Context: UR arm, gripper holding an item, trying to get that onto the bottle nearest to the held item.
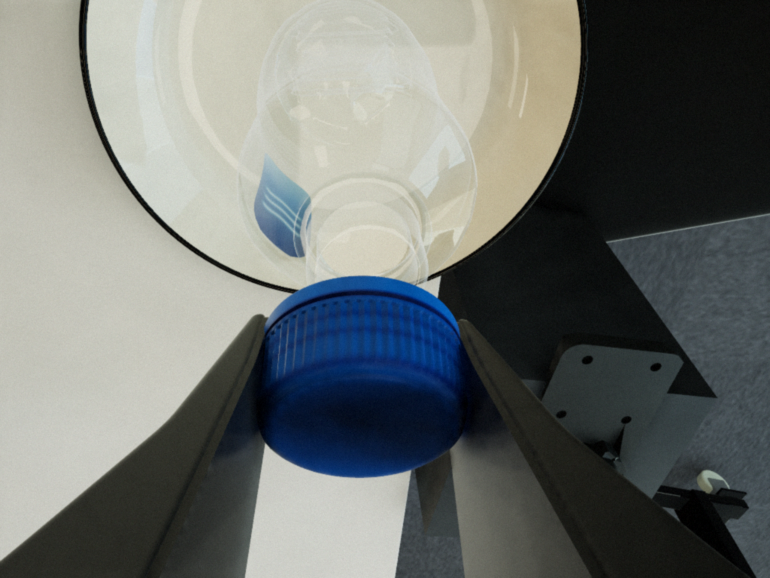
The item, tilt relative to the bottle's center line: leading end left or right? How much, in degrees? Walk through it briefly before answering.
Leading end at (361, 343)
10 mm back along its center line: (362, 394)
If it were straight, that would be at (365, 385)
The difference has a component of 4.3 px left
At about 6.59 px/mm, that's 4.3 / 6.59 = 0.7 mm
Its back end leans asin(0.7 / 10) = 4° that way, so its leading end points right
=> right, 4°
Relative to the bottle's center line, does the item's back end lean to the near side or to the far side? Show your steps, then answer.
Leading end at (361, 343)
10 mm back along its center line: (362, 394)
If it were straight, that would be at (365, 385)
The difference has a component of 10.2 px to the far side
At about 4.84 px/mm, that's 10.2 / 4.84 = 2.1 mm
Its back end leans asin(2.1 / 10) = 12° that way, so its leading end points to the near side
=> far side
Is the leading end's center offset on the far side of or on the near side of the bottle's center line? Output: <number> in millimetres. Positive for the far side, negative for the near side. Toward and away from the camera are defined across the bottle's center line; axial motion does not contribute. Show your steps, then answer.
Leading end at (361, 343), bottle at (367, 274)
Gap along the axis ≈ 34.9 mm
Pushed straight on, it lands at (352, 236)
Its miss has a component of 39.8 px to the near side
Scale that way ≈ 4.02 px/mm
Offset = 39.8 / 4.02 = 9.9 mm
=> -9.9
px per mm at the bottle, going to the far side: 3.9
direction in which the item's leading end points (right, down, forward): [-0.03, -0.73, 0.68]
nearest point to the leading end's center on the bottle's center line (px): (380, 385)
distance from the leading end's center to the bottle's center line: 10.2 mm
